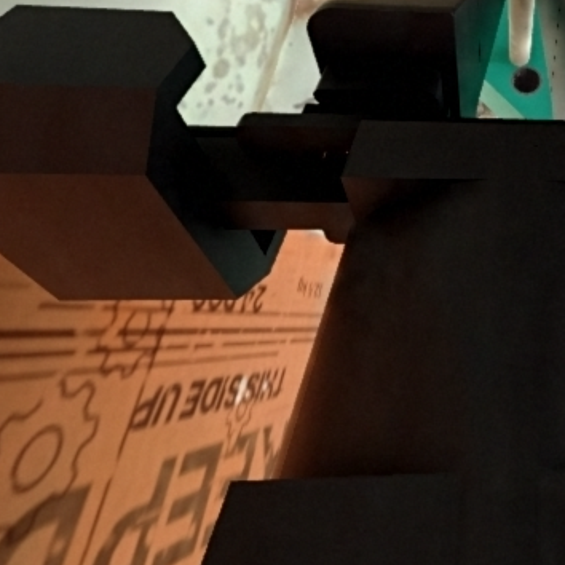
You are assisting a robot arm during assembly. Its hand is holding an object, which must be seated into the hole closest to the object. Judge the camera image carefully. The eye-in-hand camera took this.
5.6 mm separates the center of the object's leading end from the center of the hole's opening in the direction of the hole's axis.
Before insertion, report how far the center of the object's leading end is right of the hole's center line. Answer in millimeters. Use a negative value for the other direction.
-4
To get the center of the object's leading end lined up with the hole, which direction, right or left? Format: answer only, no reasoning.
Right
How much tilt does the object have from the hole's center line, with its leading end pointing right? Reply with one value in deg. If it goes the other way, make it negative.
0
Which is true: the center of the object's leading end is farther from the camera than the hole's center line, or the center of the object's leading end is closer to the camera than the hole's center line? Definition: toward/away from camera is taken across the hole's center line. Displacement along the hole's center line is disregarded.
Farther
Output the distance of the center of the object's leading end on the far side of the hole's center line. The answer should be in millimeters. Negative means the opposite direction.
10
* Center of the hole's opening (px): (526, 80)
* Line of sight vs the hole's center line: 24 degrees
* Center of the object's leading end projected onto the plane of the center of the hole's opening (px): (519, 62)
